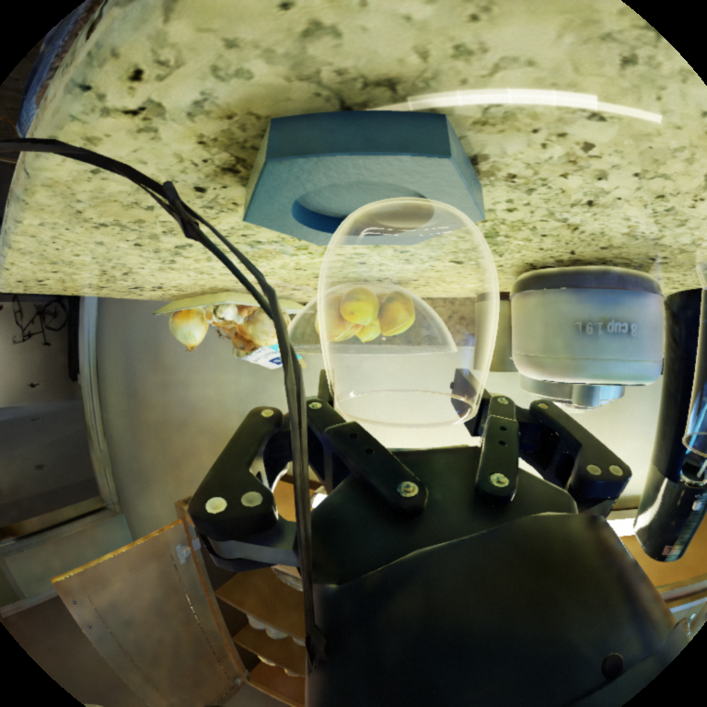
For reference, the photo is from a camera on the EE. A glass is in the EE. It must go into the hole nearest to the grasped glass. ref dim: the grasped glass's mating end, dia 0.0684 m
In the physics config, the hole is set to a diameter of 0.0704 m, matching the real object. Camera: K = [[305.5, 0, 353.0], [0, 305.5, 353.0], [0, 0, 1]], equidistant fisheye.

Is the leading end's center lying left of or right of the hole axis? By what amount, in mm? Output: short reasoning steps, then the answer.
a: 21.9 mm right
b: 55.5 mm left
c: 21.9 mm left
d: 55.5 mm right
Leading end at [407, 215], hole at [362, 214]
Gap along the axis ≈ 2.8 mm
Pushed straight in, it lands at [407, 210]
Its miss has a component of 45.1 px right
Scale that way ≈ 2.06 px/mm
Offset = 45.1 / 2.06 = 21.9 mm
=> a

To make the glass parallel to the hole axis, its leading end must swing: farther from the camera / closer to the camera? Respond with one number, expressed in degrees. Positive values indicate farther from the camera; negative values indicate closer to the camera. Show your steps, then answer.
If it were straight, the glass would be seen about 67° from end-on
It's seen about 69° from end-on
Its rear end leans 69 - 67 = 2° farther from the camera, so its leading end points closer to the camera
=> 2

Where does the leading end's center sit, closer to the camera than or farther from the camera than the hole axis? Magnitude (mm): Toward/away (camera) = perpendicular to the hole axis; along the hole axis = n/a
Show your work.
Leading end at [407, 215], hole at [362, 214]
Gap along the axis ≈ 2.8 mm
Pushed straight in, it lands at [407, 210]
Its miss has a component of 3.7 px closer to the camera
Scale that way ≈ 0.78 px/mm
Offset = 3.7 / 0.78 = 4.7 mm
=> closer, 4.7 mm
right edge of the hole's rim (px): [433, 214]
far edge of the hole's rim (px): [367, 236]
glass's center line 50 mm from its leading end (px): [408, 319]
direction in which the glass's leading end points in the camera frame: [0.01, -1.00, -0.09]
